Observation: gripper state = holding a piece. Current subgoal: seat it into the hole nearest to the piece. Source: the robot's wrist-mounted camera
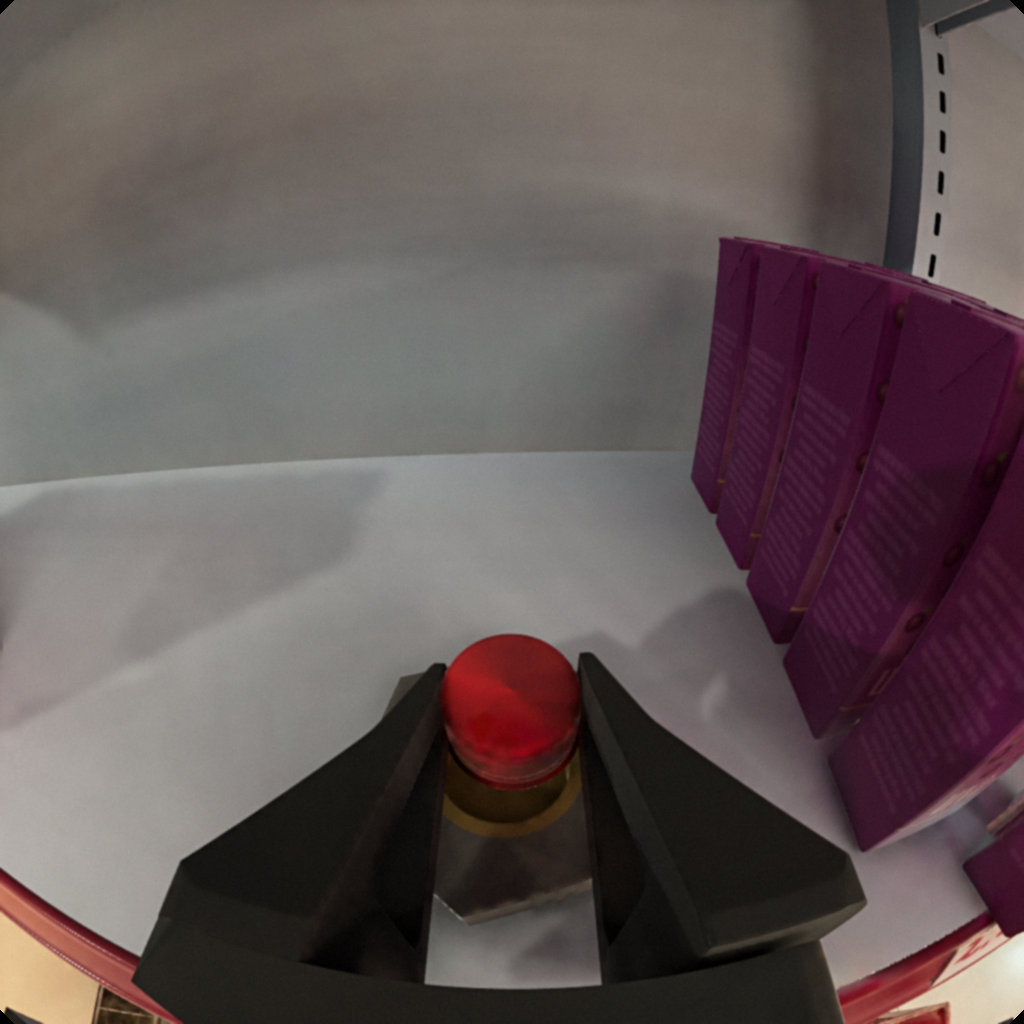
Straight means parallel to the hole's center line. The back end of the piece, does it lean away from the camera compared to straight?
No
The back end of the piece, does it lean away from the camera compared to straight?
No
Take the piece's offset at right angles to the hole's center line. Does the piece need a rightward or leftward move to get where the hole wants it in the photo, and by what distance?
Leftward, 3 mm
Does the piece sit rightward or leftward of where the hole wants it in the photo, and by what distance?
Rightward, 3 mm
